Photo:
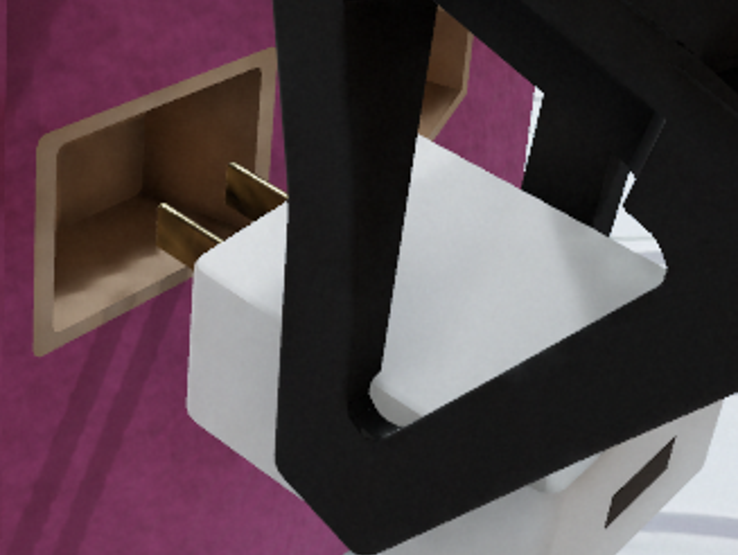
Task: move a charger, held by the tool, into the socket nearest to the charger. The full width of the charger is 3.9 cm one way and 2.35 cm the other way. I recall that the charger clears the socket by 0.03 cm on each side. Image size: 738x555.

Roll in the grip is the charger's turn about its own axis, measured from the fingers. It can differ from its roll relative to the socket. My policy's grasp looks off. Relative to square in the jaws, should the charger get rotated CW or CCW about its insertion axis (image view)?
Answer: CW

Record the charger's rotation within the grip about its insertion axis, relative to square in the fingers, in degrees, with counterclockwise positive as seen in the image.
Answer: +16°

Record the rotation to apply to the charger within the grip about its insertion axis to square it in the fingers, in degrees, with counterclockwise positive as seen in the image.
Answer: -16°

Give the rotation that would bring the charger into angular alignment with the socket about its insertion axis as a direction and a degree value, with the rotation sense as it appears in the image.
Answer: clockwise 11 deg

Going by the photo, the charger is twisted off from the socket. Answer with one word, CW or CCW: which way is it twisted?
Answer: CCW

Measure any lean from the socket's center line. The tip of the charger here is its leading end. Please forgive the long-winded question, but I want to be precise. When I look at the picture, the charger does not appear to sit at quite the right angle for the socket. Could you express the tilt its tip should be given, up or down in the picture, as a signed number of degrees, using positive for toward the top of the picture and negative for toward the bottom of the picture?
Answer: -10°

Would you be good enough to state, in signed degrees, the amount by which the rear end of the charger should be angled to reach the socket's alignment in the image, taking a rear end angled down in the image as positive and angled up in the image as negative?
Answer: -10°

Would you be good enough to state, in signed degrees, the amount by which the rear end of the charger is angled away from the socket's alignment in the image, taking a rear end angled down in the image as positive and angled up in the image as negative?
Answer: +10°

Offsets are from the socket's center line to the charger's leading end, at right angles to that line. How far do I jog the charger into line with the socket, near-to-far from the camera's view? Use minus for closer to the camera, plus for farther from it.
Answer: -5 mm
